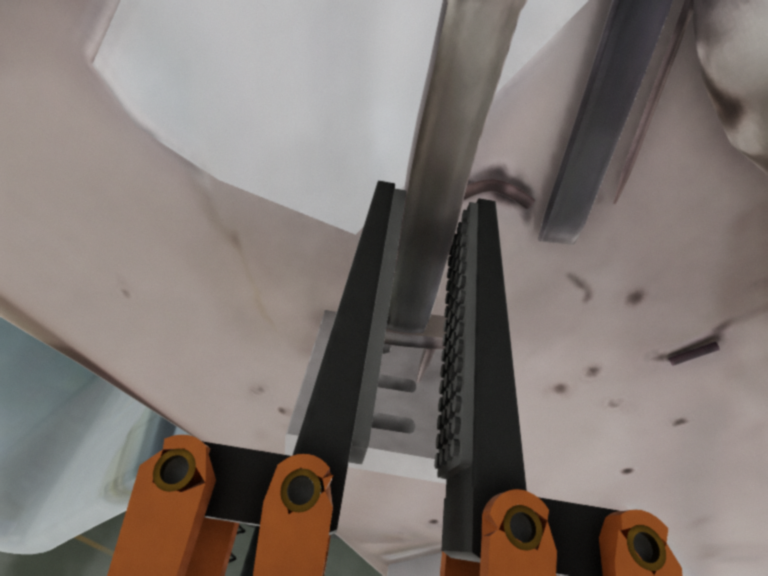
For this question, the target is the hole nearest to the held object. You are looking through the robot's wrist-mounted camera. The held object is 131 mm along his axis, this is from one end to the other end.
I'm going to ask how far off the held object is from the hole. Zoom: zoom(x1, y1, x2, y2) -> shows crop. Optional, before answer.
zoom(200, 110, 580, 490)
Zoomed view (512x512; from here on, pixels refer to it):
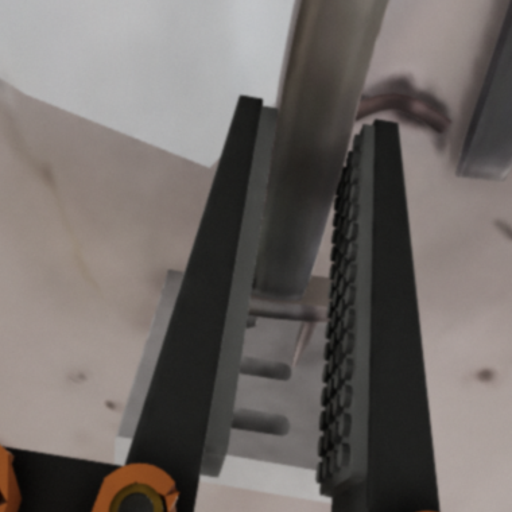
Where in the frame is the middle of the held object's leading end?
(253,359)
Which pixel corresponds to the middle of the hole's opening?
(241,365)
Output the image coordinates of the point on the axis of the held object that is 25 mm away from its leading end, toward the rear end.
(265,305)
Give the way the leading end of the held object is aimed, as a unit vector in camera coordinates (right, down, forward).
[-0.13, 0.72, 0.68]
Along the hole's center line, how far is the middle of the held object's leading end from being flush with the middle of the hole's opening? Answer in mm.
3.1 mm
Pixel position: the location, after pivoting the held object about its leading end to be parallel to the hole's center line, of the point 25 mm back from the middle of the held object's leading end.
(268,298)
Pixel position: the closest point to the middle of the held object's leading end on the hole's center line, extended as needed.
(243,358)
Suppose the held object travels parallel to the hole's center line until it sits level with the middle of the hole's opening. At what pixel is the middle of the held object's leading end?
(251,366)
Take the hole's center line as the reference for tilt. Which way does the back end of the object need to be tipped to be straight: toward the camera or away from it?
The back end needs to be tipped away from the camera.
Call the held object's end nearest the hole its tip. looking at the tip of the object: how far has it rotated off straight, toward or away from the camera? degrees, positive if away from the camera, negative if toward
+6°
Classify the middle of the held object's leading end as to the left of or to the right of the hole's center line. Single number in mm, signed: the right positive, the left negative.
2.8
